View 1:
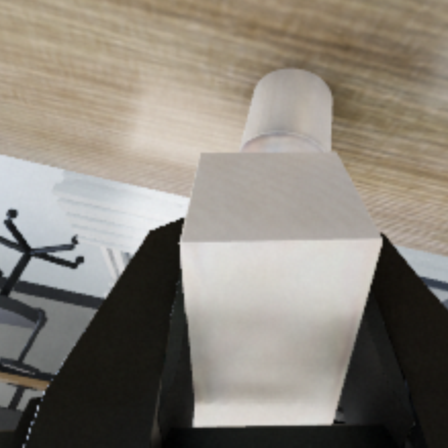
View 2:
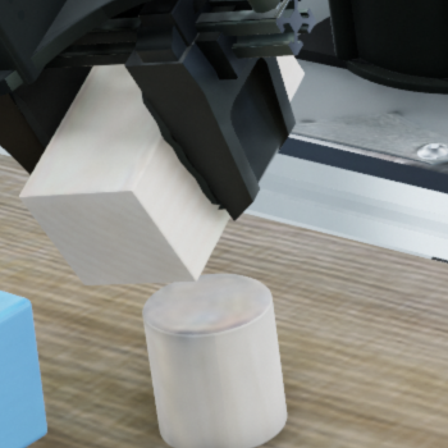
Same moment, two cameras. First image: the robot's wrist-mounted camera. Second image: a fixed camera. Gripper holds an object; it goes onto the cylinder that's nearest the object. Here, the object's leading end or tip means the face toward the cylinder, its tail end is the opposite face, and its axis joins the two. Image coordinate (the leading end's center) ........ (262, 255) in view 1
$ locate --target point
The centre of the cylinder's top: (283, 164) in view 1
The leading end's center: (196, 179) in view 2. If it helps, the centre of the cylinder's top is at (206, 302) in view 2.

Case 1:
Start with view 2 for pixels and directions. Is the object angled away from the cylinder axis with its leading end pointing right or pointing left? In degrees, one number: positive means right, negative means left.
+21
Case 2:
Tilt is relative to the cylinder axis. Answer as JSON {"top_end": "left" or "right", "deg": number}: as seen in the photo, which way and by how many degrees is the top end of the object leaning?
{"top_end": "left", "deg": 21}
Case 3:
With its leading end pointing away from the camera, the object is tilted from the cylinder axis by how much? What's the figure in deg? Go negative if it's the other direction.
+13
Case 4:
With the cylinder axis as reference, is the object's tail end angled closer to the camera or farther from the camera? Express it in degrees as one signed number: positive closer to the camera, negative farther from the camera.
+13
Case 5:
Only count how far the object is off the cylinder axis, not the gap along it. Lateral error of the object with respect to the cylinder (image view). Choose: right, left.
Right
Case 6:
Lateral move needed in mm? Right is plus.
-1 mm
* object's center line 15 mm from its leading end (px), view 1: (265, 304)
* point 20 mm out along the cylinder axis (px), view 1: (275, 220)
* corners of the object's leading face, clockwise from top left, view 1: (199, 148), (336, 150), (306, 330), (207, 332)
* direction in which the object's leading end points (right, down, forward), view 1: [-0.05, -0.48, 0.88]
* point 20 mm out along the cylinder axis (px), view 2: (195, 221)
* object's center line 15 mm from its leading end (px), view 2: (164, 131)
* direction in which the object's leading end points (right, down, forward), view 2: [0.46, 0.68, 0.57]
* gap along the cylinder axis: 31 mm
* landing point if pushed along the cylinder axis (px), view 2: (213, 304)
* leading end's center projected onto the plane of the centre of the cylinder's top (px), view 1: (277, 163)
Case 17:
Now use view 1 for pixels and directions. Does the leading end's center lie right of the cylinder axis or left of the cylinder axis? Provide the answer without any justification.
left
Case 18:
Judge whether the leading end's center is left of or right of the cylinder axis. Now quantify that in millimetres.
2 mm left
